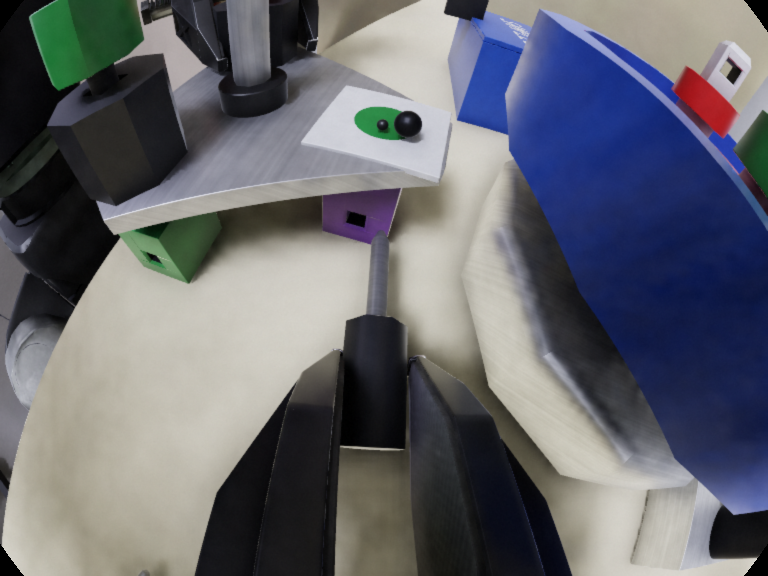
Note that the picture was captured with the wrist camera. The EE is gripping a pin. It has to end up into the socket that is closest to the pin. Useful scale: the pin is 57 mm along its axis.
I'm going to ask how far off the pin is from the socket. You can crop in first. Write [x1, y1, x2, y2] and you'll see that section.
[310, 150, 490, 330]
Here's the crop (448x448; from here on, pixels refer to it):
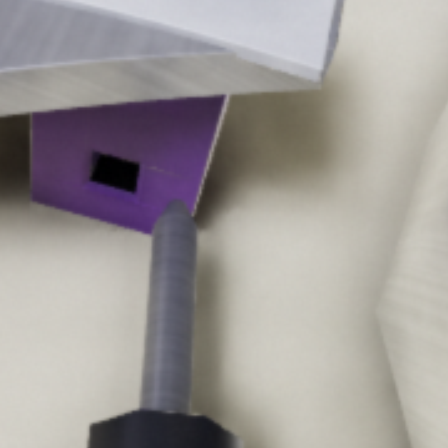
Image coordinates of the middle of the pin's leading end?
(177, 203)
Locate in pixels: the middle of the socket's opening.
(113, 175)
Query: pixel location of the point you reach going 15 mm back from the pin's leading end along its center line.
(170, 314)
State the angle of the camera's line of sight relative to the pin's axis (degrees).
49
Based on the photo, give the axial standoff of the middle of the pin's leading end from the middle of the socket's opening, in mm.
6.5
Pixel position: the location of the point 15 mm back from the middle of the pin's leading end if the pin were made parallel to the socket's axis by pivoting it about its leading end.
(141, 311)
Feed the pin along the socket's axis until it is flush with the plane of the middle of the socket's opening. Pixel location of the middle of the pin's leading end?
(190, 163)
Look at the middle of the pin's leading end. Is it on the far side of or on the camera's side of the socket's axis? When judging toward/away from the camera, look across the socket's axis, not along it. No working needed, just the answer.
Camera's side
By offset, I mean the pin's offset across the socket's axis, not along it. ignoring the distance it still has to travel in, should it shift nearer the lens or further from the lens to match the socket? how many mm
further from the lens, 7.2 mm
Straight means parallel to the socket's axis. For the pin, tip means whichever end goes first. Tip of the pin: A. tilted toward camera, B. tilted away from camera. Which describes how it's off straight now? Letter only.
B
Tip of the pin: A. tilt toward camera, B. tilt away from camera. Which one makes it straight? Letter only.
A
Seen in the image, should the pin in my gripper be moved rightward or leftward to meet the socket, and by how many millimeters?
Leftward, 8.3 mm
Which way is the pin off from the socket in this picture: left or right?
right
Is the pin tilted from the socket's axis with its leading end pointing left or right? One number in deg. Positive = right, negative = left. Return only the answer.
-11
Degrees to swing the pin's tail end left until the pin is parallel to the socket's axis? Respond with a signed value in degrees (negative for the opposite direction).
11
